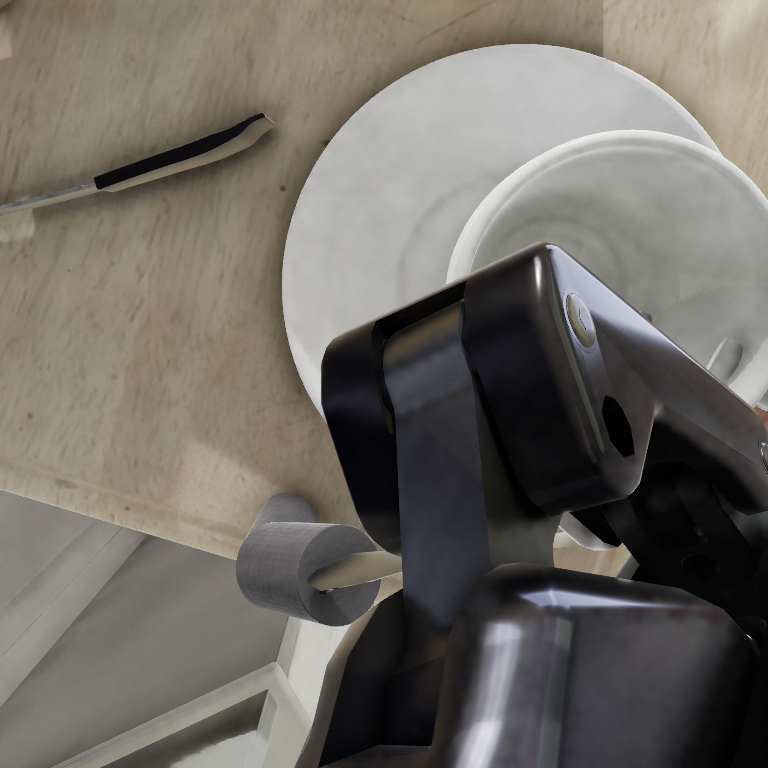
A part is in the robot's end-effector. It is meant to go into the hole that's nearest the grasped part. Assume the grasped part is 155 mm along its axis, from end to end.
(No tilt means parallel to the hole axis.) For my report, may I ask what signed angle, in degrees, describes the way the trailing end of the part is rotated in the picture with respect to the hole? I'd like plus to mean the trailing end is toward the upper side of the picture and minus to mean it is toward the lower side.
+9°

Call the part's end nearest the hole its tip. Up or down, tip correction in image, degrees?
Up 9°

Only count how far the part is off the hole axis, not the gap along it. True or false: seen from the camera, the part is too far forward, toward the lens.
True

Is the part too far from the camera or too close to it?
Too close to the camera, by 12 mm.
